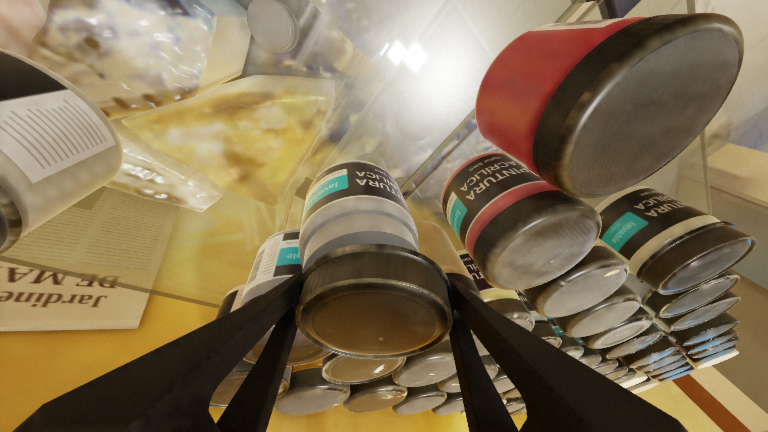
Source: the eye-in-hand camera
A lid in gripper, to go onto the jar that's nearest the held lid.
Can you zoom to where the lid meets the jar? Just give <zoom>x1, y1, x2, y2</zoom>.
<zoom>250, 170, 490, 410</zoom>
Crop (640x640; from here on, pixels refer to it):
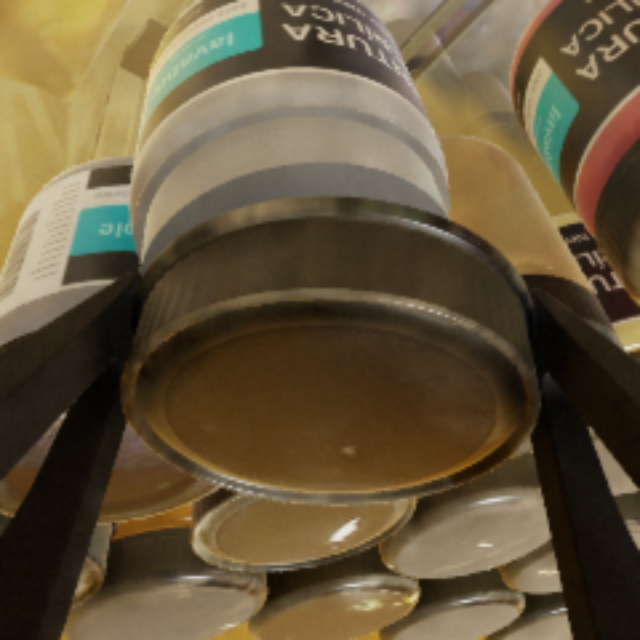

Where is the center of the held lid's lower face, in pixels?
(334, 336)

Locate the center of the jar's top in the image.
(304, 282)

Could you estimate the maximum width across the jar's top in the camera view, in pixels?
322

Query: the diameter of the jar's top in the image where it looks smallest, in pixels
206

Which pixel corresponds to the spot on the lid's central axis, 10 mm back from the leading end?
(332, 389)

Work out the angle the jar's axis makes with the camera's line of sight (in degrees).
52

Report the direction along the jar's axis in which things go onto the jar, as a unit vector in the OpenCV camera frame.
[-0.17, -0.60, 0.78]

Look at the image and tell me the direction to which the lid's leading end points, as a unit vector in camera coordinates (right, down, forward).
[0.01, -0.61, 0.79]

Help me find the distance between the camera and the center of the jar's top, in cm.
12.3 cm

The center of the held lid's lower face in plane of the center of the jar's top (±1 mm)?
No

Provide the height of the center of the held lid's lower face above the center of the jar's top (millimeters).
12

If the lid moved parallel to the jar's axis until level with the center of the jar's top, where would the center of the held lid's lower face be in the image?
(326, 285)

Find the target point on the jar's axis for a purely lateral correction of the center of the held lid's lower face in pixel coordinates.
(311, 335)

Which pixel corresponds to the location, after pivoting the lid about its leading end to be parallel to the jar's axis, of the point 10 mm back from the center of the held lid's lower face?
(343, 388)

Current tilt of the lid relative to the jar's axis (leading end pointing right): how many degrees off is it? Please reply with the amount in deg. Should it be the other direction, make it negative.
+10

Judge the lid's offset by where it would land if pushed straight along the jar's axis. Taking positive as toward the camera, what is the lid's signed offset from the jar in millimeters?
-2 mm
